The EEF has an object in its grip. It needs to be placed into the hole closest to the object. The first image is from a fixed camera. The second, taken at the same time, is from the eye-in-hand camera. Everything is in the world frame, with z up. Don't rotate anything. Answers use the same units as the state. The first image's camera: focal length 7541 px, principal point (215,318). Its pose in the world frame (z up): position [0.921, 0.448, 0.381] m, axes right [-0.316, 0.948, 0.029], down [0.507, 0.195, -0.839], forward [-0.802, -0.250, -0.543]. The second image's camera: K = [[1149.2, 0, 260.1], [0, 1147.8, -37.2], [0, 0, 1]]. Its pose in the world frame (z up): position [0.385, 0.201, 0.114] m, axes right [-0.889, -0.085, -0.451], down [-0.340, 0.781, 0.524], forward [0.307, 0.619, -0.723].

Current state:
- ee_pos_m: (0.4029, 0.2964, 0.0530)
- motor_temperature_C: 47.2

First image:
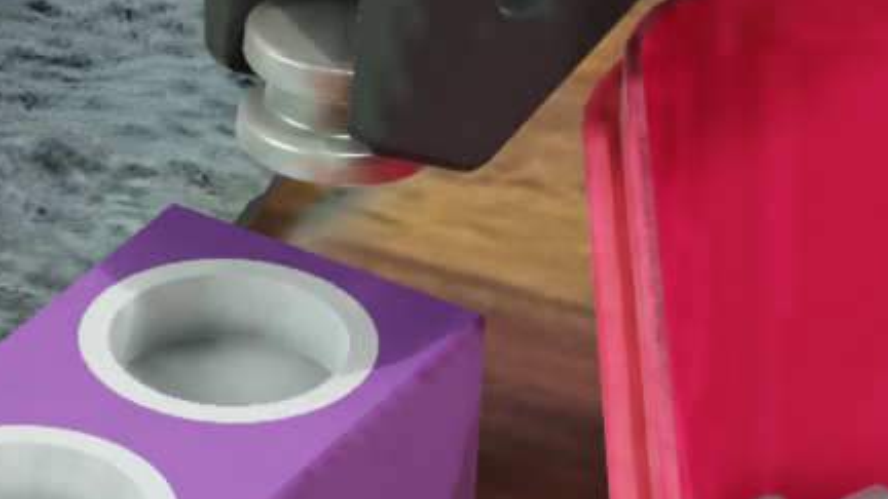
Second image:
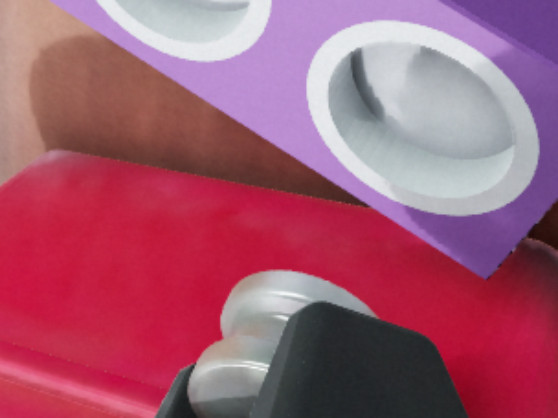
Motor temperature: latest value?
47.2 C

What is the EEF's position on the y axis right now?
0.2964 m

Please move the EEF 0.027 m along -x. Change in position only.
(-0.0270, 0.0000, 0.0000)
